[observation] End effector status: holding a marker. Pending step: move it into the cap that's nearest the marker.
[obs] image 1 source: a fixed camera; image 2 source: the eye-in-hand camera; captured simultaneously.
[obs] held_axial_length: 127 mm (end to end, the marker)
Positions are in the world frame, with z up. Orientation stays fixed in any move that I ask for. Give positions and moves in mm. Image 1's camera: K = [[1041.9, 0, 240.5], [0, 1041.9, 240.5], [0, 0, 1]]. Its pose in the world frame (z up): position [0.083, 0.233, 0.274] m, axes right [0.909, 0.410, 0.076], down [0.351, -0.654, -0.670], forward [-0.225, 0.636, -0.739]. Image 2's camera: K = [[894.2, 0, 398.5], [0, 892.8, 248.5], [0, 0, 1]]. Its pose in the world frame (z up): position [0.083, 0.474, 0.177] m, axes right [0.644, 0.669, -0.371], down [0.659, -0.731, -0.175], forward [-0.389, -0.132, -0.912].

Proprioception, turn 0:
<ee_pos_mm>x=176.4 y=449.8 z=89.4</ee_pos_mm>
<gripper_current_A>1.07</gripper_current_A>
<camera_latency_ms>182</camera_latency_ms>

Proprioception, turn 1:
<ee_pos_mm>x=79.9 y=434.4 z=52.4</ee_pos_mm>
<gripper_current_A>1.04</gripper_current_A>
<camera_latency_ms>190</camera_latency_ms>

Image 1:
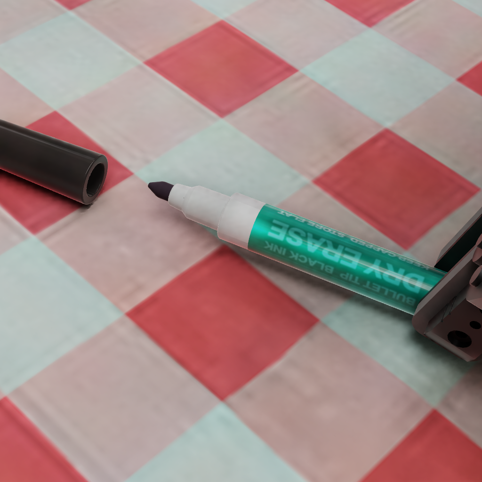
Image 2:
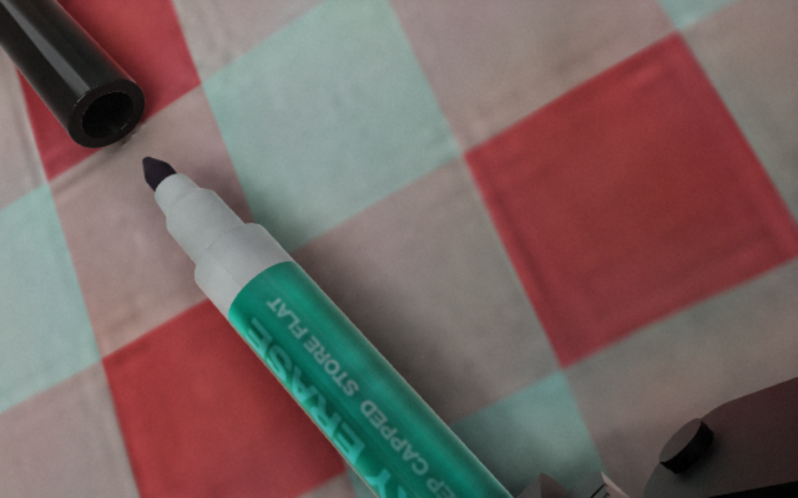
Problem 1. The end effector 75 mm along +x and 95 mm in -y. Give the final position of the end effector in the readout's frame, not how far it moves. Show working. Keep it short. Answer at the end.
Now at x=79.9 y=434.4 z=52.4
Move by x=75.0 y=-95.0 z=0.0
x: 79.9 + 75.0 = 154.9
y: 434.4 - 95.0 = 339.4
z: 52.4 + 0.0 = 52.4
Answer: x=154.9 y=339.4 z=52.4
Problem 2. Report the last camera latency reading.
190 ms
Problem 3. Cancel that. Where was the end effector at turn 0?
x=176.4 y=449.8 z=89.4
